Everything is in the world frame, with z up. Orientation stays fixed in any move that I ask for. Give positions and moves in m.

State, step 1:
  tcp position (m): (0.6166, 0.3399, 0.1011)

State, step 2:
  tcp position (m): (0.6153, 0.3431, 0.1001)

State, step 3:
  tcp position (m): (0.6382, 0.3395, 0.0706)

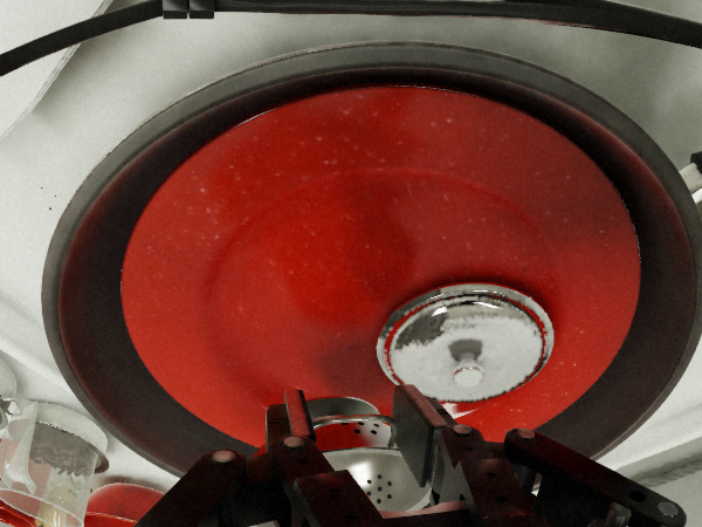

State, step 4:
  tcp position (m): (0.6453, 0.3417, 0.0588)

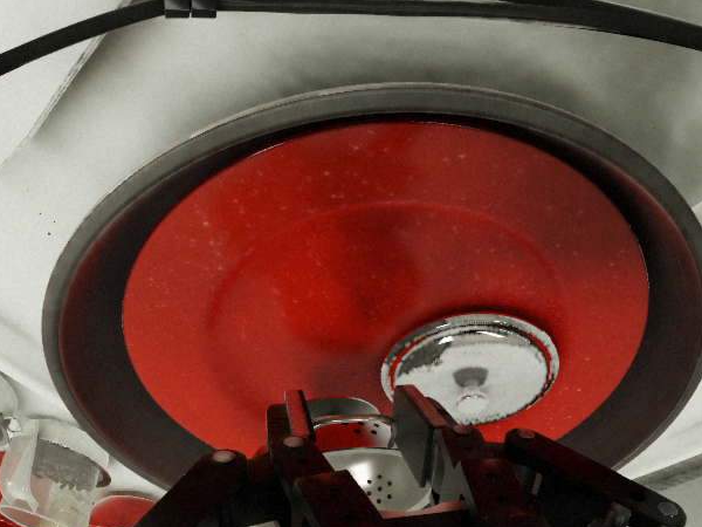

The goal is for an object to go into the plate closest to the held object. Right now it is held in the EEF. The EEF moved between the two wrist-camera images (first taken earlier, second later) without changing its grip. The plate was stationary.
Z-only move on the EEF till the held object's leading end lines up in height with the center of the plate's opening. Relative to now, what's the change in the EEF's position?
(0.0000, 0.0000, -0.0149)

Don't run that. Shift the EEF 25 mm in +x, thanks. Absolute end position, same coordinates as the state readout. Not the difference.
(0.6703, 0.3417, 0.0588)

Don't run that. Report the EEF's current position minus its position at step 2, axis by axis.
(0.0300, -0.0014, -0.0413)
